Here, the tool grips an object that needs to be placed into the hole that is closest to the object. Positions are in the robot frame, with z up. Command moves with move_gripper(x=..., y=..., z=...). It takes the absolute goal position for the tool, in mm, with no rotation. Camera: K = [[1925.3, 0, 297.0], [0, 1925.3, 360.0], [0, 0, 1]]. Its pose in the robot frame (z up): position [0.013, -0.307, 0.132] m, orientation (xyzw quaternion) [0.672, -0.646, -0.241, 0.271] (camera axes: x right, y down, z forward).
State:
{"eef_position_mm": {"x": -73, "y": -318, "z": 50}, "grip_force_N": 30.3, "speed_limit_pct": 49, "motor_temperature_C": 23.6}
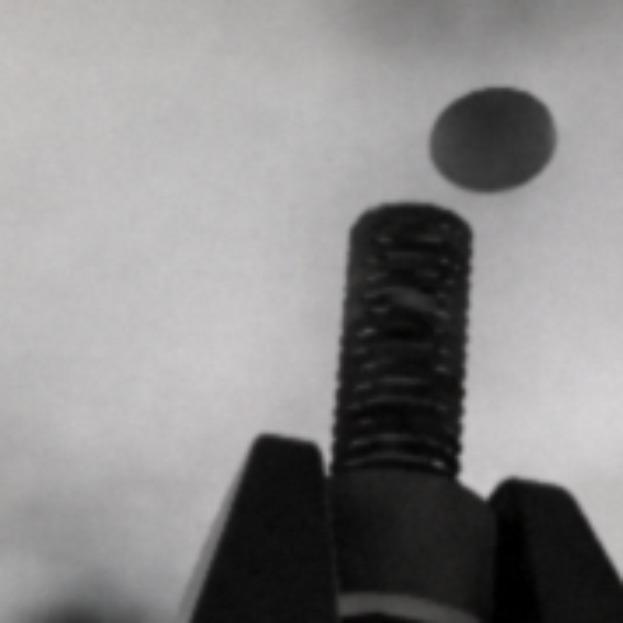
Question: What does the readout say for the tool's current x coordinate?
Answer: -73

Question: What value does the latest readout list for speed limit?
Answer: 49%

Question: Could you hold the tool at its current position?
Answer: move_gripper(x=-73, y=-318, z=50)
